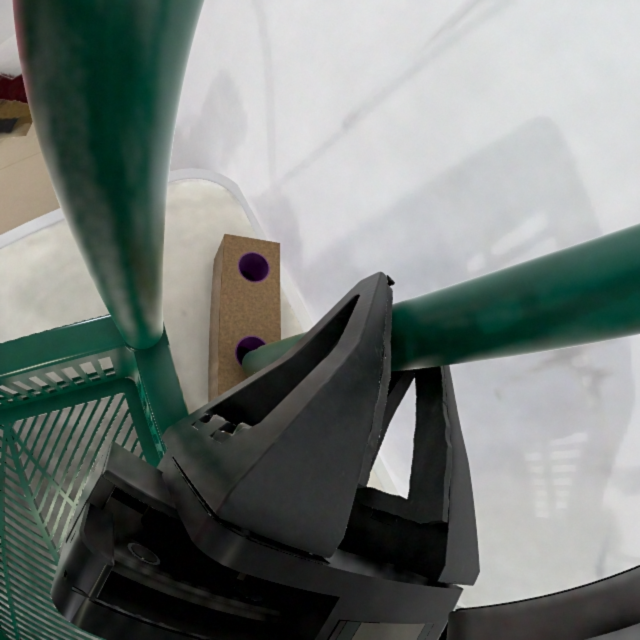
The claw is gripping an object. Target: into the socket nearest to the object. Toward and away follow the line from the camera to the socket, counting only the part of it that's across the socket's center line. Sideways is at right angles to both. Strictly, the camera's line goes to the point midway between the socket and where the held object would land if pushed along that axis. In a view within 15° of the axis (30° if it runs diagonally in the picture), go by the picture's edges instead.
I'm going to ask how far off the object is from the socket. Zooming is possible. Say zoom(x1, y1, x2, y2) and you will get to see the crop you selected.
zoom(210, 330, 320, 440)
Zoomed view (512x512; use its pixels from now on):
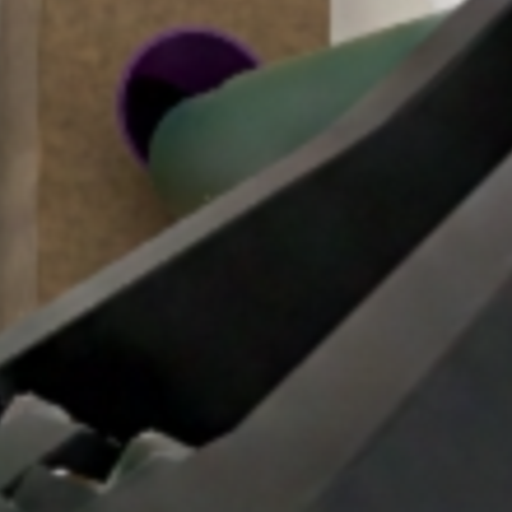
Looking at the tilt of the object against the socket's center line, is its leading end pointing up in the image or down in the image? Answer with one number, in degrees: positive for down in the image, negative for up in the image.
-6
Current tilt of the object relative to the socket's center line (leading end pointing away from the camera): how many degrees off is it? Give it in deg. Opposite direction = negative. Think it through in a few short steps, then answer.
Leading end at (213, 163)
20 mm back along its center line: (271, 152)
If it were straight, that would be at (259, 139)
The difference has a component of 4.5 px away from the camera
At about 7.7 px/mm, that's 4.5 / 7.7 = 0.6 mm
Its tail end leans asin(0.6 / 20) = 2° that way, so its leading end points towards the camera
Answer: -2
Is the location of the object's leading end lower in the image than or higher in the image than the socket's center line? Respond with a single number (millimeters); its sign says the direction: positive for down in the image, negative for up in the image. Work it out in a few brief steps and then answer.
Leading end at (213, 163), socket at (198, 108)
Gap along the axis ≈ 3.4 mm
Pushed straight in, it lands at (206, 166)
Its miss has a component of 54.0 px down in the image
Scale that way ≈ 7.4 px/mm
Offset = 54.0 / 7.4 = 7.3 mm
Answer: 7.3
